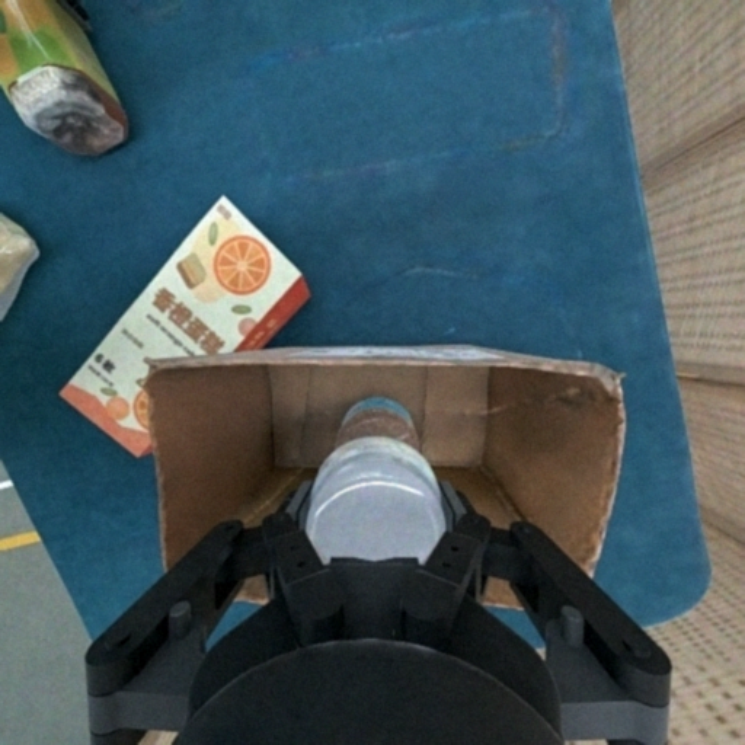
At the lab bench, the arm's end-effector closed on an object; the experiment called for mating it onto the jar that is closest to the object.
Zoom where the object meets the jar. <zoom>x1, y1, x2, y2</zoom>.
<zoom>260, 350, 500, 590</zoom>
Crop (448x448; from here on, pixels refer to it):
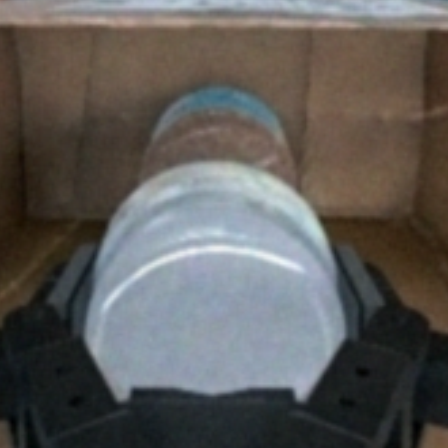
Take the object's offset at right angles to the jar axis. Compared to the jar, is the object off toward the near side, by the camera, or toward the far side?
Toward the near side, 2.5 mm.
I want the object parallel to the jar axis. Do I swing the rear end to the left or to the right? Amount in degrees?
Left, 0.5°
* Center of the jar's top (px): [217, 202]
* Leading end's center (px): [215, 269]
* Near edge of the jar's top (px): [218, 128]
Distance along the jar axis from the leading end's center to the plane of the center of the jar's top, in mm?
Can't tell exactly at this size: roughly 38 to 62 mm. A closer look would settle it.
